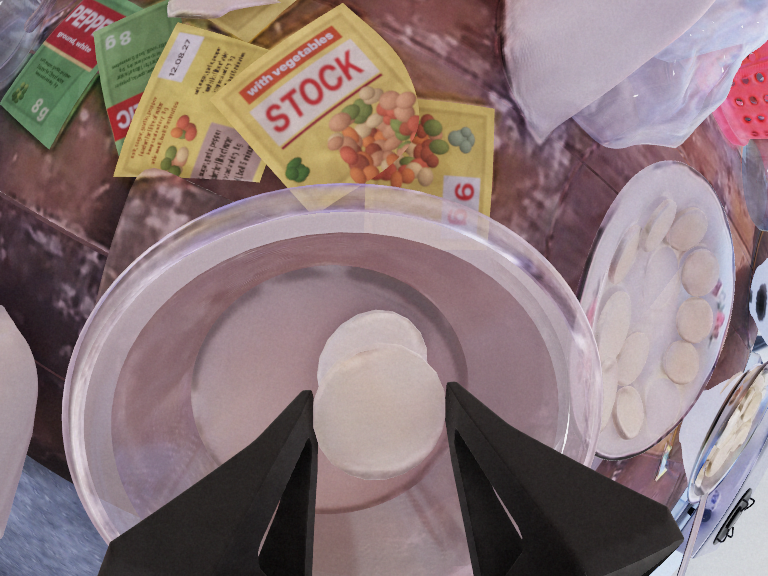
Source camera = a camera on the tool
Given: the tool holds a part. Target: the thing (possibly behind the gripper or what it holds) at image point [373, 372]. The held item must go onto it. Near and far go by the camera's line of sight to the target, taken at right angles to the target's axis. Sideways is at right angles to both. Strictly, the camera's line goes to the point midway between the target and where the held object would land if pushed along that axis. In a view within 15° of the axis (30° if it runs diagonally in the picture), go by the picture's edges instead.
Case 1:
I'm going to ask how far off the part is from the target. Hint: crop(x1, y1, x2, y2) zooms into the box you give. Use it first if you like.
crop(220, 190, 540, 510)
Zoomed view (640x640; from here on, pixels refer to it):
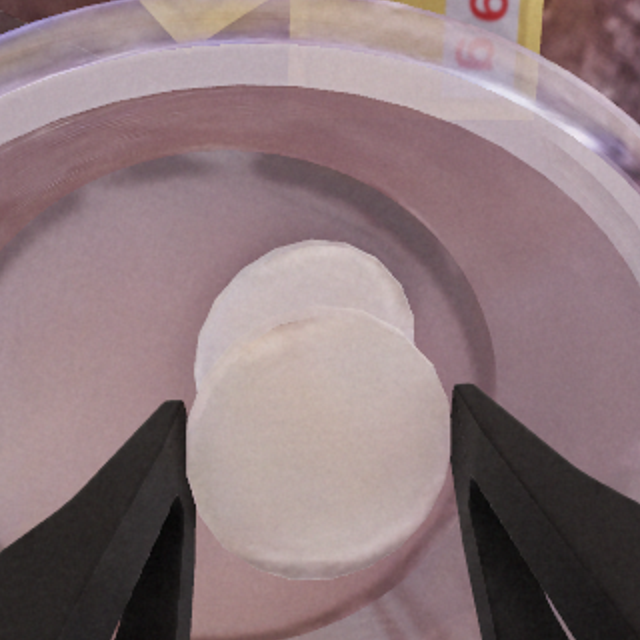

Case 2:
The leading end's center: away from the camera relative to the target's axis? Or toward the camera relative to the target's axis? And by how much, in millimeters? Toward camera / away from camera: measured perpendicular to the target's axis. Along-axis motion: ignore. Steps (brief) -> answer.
Leading end at (320, 446), target at (307, 365)
Gap along the axis ≈ 40.1 mm
Pushed straight on, it lands at (279, 353)
Its miss has a component of 22.4 px toward the camera
Scale that way ≈ 4.33 px/mm
Offset = 22.4 / 4.33 = 5.2 mm
=> toward, 5.2 mm

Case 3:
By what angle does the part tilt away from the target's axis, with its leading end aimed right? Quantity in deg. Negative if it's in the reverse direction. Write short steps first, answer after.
Leading end at (320, 446)
10 mm back along its center line: (334, 477)
If it were straight, that would be at (334, 478)
The difference has a component of 0.6 px right
At about 6.87 px/mm, that's 0.6 / 6.87 = 0.1 mm
Its back end leans asin(0.1 / 10) = 1° that way, so its leading end points left
=> -1

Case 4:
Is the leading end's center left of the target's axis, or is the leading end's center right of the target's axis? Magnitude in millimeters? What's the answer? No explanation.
left, 4.3 mm
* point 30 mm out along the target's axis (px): (341, 430)
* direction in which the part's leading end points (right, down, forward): [-0.22, -0.15, 0.96]
